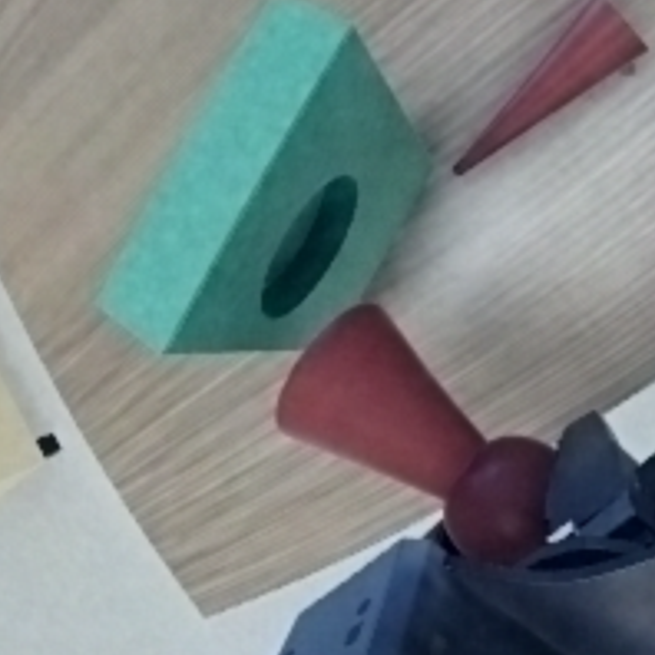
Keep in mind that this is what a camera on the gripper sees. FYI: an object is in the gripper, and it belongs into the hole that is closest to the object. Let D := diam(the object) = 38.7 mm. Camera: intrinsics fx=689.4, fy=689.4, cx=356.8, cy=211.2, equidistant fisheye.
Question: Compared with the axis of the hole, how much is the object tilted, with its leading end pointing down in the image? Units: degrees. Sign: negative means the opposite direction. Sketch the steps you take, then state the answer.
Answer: Leading end at (326, 365)
50 mm back along its center line: (499, 489)
If it were straight, that would be at (507, 475)
The difference has a component of 14.1 px down in the image
At about 4.43 px/mm, that's 14.1 / 4.43 = 3.2 mm
Its tail end leans asin(3.2 / 50) = 4° that way, so its leading end points up in the image
Answer: -4
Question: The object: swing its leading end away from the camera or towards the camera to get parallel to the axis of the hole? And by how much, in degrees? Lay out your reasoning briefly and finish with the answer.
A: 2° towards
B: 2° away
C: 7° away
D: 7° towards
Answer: If it were straight, the object would be seen about 77° from end-on
It's seen about 70° from end-on
Its tail end leans 77 - 70 = 7° towards the camera, so its leading end points away from the camera
Answer: D
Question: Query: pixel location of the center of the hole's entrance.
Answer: (312, 248)
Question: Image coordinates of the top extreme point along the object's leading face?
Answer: (372, 300)
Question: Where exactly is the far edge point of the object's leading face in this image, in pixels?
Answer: (350, 375)
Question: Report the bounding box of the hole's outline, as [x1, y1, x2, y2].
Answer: [261, 174, 357, 319]
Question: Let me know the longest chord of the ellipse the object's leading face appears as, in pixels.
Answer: 159 px
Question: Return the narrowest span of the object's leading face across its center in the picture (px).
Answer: 55 px
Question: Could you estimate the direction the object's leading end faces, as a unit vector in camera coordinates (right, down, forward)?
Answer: [-0.77, -0.48, 0.42]
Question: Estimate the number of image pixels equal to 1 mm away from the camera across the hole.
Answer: 1.4
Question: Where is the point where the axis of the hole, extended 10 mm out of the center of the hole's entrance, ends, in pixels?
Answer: (346, 268)
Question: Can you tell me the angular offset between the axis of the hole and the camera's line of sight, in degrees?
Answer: 71°
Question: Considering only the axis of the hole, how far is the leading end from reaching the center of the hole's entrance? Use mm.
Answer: 17.7 mm
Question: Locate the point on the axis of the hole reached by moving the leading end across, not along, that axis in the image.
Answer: (373, 284)
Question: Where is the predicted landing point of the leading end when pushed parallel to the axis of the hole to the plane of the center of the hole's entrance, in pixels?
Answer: (267, 327)
